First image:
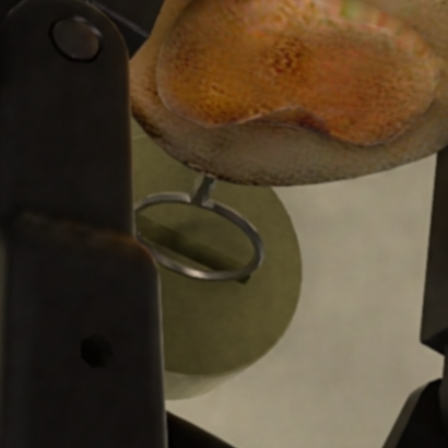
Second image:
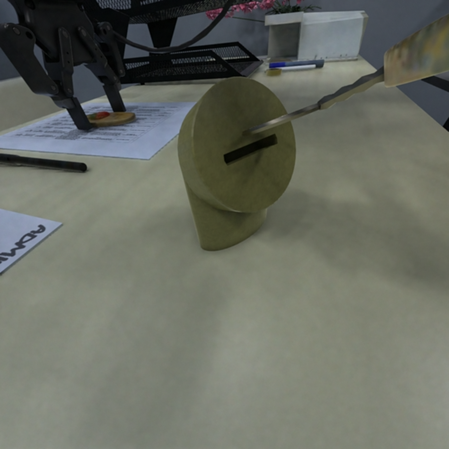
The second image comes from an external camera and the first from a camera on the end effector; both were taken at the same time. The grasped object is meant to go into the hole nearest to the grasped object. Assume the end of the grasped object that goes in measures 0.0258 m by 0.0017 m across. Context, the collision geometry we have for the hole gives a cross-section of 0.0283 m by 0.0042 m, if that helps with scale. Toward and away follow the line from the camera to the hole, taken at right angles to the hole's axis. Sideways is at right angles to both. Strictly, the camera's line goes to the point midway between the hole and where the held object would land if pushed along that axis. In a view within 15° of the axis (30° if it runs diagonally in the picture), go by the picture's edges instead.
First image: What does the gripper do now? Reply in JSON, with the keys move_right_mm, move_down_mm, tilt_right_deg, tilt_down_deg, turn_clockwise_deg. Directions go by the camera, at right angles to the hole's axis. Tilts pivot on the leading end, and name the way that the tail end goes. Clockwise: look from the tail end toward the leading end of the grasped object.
{"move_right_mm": 4.4, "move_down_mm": -5.2, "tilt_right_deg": -3, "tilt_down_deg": 3, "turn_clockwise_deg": 0}
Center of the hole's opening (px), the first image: (186, 247)
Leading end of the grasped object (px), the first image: (167, 266)
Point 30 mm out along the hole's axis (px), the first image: (246, 183)
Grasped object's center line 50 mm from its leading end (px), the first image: (290, 140)
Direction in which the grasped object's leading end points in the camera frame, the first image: [-0.42, 0.54, 0.73]
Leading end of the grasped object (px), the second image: (255, 129)
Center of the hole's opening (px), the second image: (252, 148)
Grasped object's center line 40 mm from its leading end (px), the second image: (374, 86)
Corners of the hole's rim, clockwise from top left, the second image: (222, 155), (275, 133), (278, 143), (226, 166)
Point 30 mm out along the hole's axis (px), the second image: (323, 124)
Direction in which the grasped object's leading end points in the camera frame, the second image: [-0.49, -0.19, 0.85]
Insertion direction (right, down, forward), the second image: [-0.50, -0.12, 0.86]
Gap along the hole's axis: 1.6 mm
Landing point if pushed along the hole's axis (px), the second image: (252, 130)
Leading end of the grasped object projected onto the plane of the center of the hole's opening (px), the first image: (164, 269)
